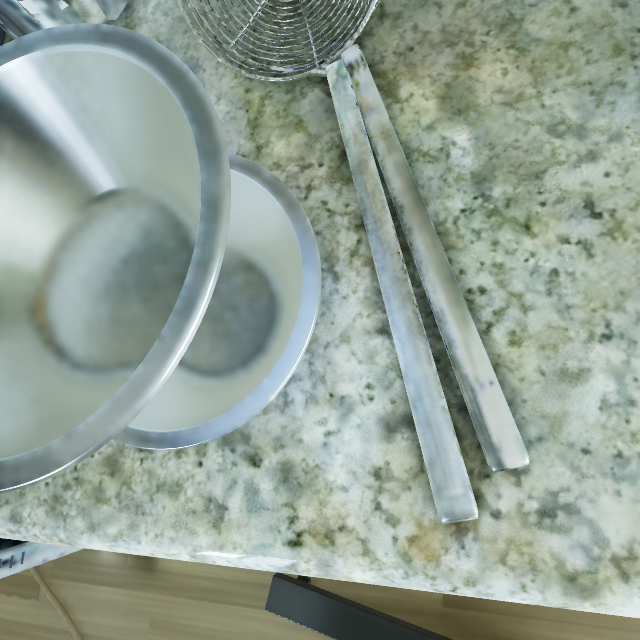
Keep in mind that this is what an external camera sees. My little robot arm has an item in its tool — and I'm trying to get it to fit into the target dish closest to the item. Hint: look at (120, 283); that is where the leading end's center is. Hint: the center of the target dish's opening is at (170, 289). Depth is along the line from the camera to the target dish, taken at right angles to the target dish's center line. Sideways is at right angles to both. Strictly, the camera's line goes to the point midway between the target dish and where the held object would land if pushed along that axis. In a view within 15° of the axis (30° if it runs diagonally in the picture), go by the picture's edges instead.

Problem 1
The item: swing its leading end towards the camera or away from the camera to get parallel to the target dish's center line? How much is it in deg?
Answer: away, 2 degrees

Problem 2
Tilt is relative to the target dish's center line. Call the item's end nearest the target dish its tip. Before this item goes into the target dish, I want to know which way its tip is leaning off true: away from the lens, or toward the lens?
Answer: Toward the lens

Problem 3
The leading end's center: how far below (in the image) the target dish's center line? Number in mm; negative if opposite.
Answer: 6.1

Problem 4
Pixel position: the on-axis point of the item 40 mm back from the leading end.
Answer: (30, 244)

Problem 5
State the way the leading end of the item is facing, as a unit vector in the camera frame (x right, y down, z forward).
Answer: [0.28, 0.21, 0.94]

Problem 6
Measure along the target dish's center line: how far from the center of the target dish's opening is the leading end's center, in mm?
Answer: 32.2 mm

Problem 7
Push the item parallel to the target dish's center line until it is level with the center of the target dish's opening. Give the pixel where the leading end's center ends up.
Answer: (168, 303)

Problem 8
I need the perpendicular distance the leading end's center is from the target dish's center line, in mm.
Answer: 6.5 mm
